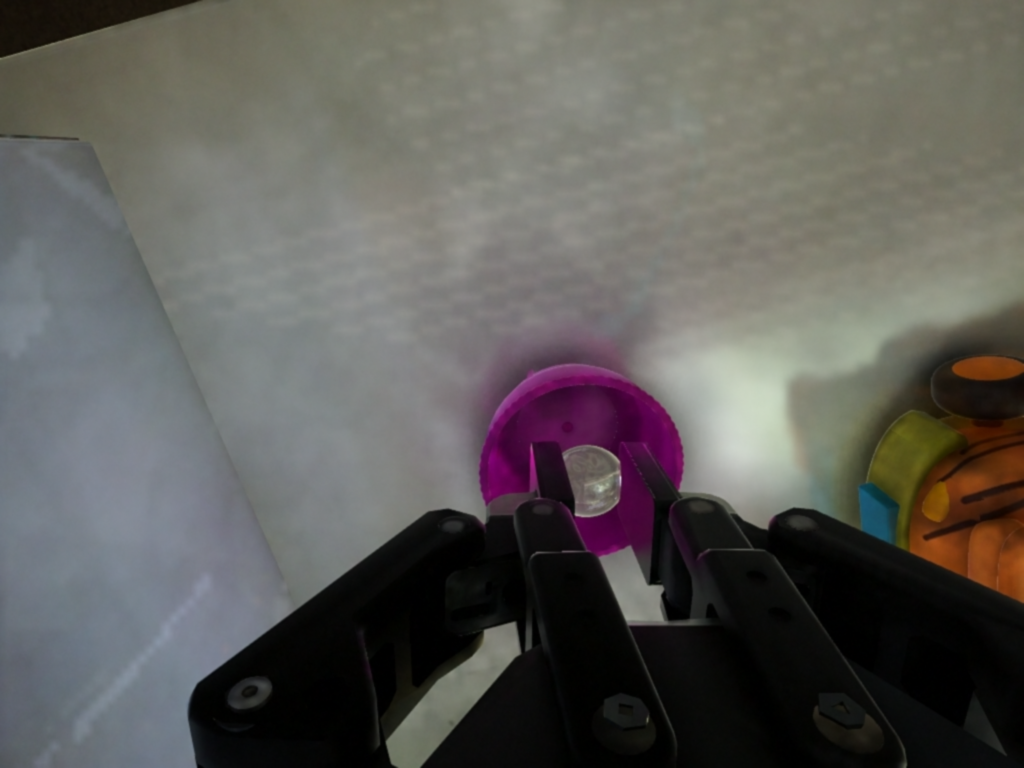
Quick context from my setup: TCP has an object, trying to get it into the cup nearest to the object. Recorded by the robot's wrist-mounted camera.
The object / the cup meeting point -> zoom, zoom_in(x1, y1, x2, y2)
zoom_in(390, 320, 750, 680)
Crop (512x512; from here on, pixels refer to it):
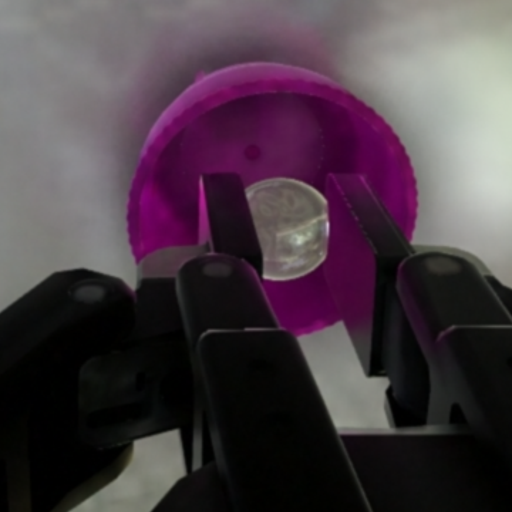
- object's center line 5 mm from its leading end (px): [281, 235]
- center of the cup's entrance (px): [273, 218]
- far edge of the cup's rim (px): [309, 326]
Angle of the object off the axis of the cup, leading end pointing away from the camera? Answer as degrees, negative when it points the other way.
3.6
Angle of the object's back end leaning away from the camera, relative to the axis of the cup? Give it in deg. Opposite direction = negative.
-3.6
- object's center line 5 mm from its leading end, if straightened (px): [282, 236]
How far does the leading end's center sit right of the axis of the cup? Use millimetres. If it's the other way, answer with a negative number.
0
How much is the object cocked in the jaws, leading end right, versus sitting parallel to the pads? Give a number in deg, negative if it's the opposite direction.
0.0
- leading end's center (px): [277, 224]
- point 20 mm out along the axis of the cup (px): [291, 272]
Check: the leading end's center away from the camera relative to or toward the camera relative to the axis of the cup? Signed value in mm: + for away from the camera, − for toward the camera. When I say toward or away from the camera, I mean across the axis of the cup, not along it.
0
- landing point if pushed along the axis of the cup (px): [275, 216]
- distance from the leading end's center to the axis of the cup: 1 mm
